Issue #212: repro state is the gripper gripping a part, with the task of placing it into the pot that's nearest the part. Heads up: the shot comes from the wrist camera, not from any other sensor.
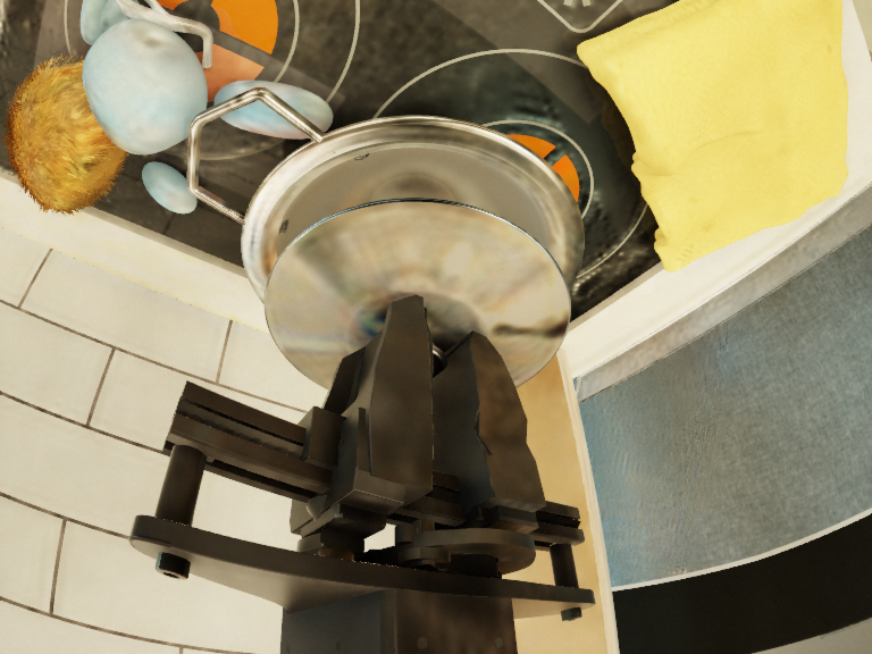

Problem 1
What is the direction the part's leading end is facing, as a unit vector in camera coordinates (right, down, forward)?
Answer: [-0.01, -0.75, 0.66]
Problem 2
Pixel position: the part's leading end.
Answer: (416, 329)
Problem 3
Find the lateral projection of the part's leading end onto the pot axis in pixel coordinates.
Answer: (414, 330)
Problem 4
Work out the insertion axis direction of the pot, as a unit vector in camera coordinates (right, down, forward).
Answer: [-0.04, -0.80, 0.59]
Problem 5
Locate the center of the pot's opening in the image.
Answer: (413, 275)
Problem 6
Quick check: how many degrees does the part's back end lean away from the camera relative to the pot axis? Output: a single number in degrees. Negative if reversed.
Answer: -5
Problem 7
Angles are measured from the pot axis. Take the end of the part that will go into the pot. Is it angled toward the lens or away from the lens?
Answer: Away from the lens
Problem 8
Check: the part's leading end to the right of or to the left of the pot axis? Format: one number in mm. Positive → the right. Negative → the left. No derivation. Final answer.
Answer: 0.6
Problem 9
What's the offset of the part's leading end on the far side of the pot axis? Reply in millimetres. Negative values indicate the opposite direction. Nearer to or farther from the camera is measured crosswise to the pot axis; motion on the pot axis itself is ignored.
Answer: -0.1
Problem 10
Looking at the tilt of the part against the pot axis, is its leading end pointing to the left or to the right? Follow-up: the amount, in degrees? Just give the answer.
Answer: Right, 2°
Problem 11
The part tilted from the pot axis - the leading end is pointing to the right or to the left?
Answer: Right
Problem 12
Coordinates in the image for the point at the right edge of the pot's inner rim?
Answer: (558, 274)
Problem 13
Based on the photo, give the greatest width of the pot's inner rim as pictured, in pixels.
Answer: 296 px
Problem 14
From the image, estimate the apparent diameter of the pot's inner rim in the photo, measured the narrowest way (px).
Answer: 210 px
